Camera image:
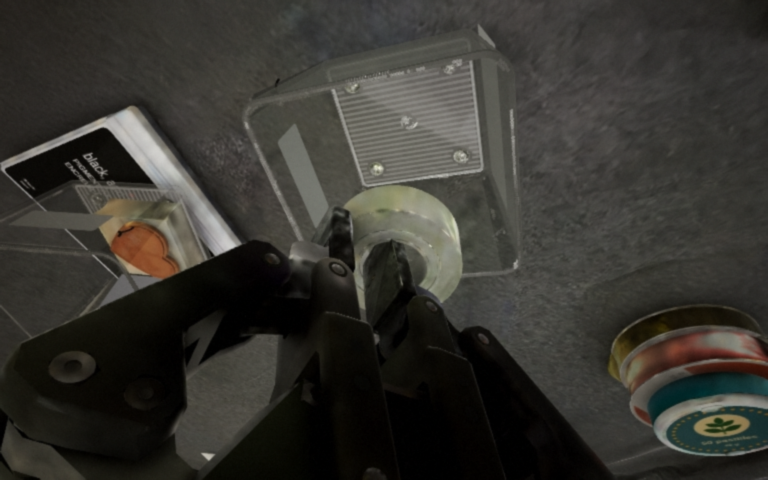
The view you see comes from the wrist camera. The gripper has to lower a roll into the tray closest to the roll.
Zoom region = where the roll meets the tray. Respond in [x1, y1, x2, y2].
[130, 0, 600, 470]
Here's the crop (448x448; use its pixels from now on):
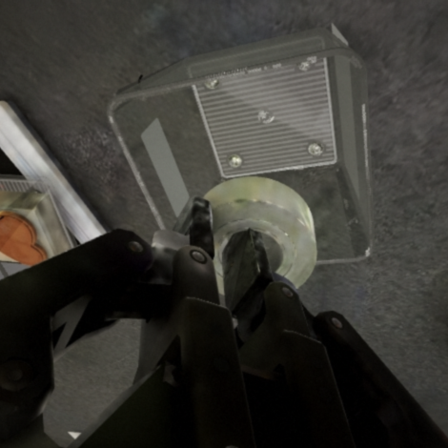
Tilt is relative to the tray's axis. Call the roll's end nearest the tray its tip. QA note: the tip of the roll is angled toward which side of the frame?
Left
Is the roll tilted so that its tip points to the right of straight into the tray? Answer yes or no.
no
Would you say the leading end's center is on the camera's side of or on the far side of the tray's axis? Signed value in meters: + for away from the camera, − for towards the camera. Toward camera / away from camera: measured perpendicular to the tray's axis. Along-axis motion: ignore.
0.016
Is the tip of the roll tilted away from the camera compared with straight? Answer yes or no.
yes
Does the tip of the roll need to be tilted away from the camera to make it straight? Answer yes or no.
no
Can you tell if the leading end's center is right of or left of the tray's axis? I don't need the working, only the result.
Right
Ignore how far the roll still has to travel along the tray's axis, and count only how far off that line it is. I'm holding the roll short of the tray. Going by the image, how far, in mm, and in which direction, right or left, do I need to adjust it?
4 mm, left
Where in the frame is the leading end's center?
[252, 228]
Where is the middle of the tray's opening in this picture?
[251, 188]
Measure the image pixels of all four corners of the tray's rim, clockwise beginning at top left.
[107, 103], [358, 51], [370, 257], [186, 271]
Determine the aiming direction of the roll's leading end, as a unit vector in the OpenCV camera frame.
[0.08, -0.59, 0.81]
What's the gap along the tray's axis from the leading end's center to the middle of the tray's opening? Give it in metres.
0.008 m
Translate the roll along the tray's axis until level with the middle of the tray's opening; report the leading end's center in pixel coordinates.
[254, 217]
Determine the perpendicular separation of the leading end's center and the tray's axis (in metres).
0.016 m
